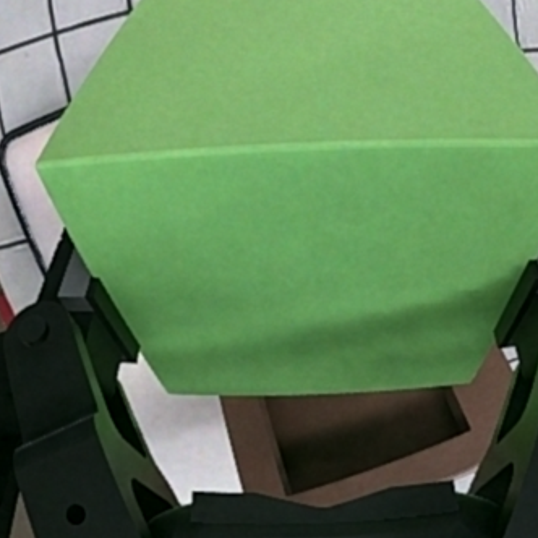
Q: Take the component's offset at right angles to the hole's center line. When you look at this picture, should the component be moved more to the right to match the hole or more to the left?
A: right
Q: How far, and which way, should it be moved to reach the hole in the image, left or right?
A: 2.5 mm right
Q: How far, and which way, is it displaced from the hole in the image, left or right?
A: 2.5 mm left
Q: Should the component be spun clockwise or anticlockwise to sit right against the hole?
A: anticlockwise
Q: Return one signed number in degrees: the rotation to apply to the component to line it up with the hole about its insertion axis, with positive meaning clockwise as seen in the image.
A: -15
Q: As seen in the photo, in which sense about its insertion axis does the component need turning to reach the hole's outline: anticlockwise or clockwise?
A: anticlockwise
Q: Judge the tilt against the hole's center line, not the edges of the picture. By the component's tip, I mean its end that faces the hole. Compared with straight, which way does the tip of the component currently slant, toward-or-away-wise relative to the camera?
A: Toward the camera
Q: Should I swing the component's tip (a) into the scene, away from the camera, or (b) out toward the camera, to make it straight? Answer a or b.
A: a
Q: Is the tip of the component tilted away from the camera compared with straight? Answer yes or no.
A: no
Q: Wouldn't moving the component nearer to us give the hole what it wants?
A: Yes
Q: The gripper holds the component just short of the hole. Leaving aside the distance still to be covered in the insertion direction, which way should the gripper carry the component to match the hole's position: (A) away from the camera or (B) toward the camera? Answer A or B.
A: B
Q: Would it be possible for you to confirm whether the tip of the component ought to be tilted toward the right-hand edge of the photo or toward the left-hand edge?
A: It ought to be tilted toward the right-hand edge.
